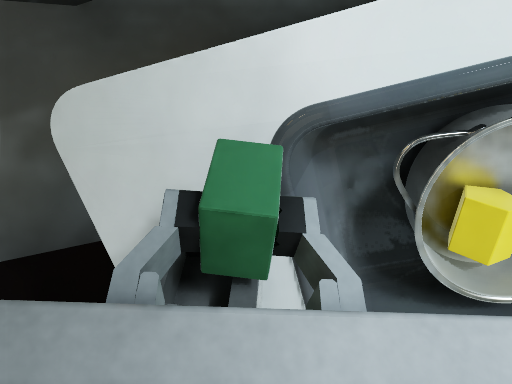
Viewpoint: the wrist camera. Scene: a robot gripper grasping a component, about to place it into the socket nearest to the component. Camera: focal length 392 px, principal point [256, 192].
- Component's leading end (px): [240, 239]
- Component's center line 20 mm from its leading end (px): [242, 206]
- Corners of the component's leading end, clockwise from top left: [216, 203], [273, 210], [267, 281], [200, 273]
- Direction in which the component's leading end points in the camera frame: [-0.07, 0.72, 0.69]
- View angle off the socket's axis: 36°
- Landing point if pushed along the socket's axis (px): [240, 259]
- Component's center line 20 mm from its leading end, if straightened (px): [239, 206]
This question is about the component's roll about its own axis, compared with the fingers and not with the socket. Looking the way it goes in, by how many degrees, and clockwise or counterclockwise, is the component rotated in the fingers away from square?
It's rotated 6° clockwise away from square.
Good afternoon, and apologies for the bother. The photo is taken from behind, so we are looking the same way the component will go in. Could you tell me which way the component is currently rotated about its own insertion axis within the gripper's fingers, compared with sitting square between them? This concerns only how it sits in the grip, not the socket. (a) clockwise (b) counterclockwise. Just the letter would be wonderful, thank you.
a
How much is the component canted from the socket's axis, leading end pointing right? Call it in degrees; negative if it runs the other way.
-3
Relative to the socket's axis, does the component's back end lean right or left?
Right
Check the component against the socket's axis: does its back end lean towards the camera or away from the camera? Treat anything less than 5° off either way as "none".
none
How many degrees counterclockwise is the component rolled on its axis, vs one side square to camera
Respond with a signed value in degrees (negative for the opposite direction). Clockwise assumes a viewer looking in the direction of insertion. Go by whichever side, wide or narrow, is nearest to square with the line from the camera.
-4
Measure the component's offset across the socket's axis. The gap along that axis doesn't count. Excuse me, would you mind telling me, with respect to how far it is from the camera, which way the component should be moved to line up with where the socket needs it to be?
Nearer the camera
